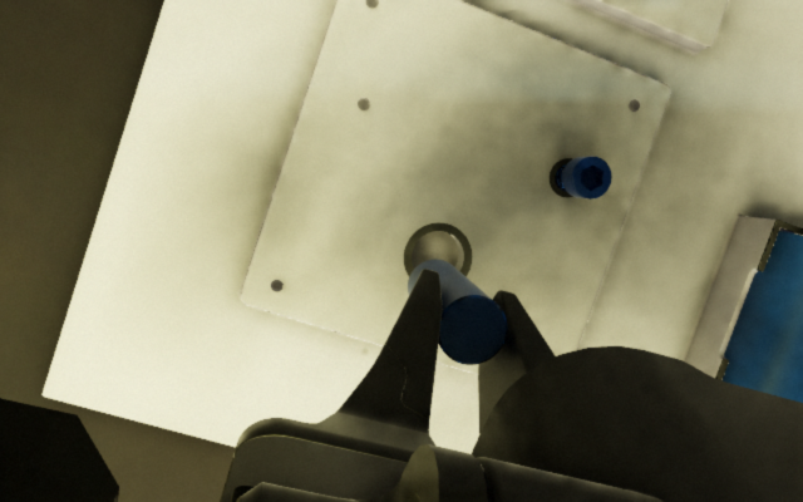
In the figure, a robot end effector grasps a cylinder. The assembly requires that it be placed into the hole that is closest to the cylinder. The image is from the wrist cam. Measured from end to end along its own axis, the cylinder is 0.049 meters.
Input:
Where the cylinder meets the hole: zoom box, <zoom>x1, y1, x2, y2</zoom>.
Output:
<zoom>340, 190, 520, 370</zoom>
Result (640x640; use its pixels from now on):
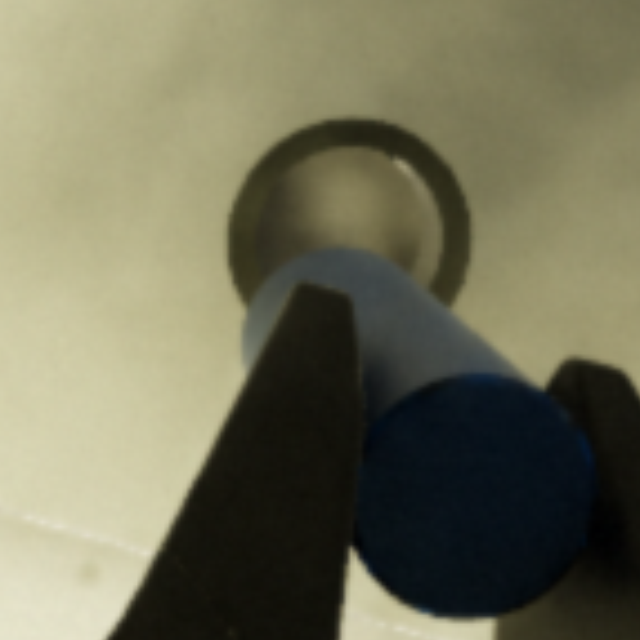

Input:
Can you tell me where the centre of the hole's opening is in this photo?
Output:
(350, 241)

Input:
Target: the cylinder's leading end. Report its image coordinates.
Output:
(336, 341)

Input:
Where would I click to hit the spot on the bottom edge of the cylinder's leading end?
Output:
(335, 435)

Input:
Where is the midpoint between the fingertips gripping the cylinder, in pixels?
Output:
(407, 366)

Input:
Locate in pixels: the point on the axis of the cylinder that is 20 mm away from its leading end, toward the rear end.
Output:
(383, 395)

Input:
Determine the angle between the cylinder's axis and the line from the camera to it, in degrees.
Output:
15.6

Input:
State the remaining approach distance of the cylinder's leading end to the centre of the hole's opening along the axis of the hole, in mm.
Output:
Unclear when looking along the axis: probably 3 to 26 mm. A look from the side would help.

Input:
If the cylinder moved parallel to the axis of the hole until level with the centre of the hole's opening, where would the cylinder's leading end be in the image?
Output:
(301, 310)

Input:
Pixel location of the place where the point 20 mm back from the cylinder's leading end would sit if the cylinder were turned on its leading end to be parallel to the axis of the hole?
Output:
(388, 386)

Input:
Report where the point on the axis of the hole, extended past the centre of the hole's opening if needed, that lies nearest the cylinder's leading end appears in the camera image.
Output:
(389, 267)

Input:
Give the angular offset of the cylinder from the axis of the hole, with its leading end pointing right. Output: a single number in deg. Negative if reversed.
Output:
1.1

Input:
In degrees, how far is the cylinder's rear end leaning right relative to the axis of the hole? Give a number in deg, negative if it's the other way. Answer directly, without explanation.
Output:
-1.1

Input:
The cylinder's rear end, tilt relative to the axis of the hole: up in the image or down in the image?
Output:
down

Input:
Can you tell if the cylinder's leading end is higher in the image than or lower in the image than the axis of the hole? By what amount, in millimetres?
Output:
6.1 mm lower
